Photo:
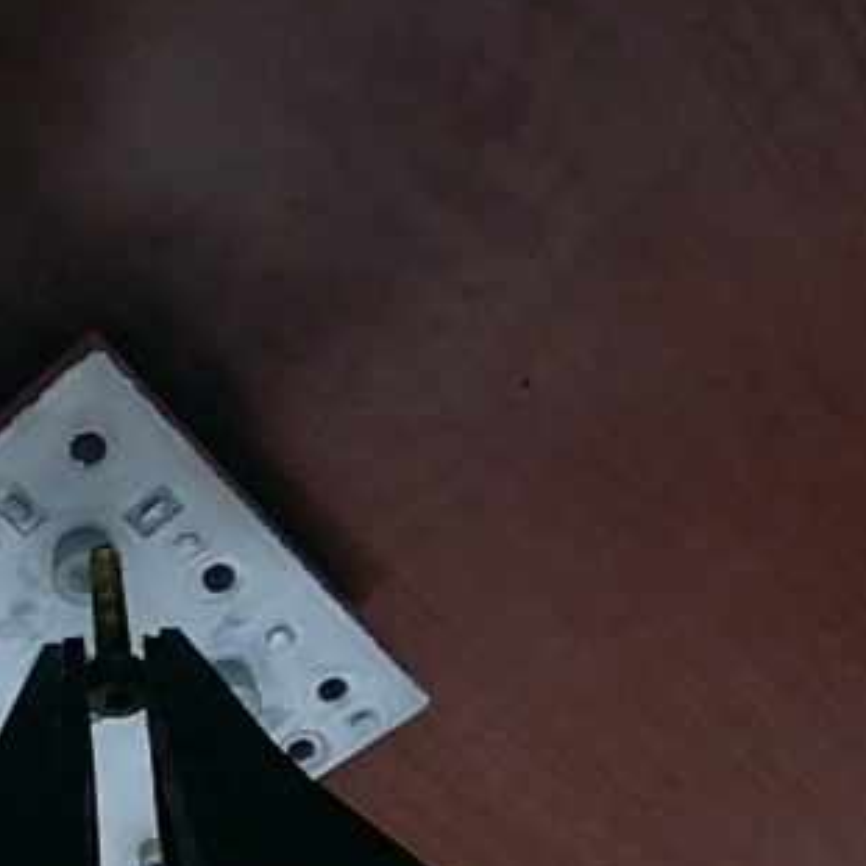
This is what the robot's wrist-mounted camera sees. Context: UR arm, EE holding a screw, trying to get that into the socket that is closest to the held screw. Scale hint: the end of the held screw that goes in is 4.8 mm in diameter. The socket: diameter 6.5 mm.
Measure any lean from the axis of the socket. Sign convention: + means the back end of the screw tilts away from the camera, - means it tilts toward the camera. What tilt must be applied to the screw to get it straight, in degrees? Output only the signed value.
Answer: -14

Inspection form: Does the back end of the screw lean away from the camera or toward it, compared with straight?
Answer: The back end leans 14° away from the camera.
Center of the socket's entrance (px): (88, 448)
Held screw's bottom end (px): (103, 552)
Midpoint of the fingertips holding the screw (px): (115, 674)
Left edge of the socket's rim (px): (70, 451)
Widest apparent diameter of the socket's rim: 35 px
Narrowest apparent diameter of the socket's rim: 32 px
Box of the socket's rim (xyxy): [70, 432, 106, 464]
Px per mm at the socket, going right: 5.4
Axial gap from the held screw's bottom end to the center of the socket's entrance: 0.0299 m
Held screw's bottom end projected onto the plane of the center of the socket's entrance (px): (92, 464)
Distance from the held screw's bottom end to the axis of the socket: 0.0033 m
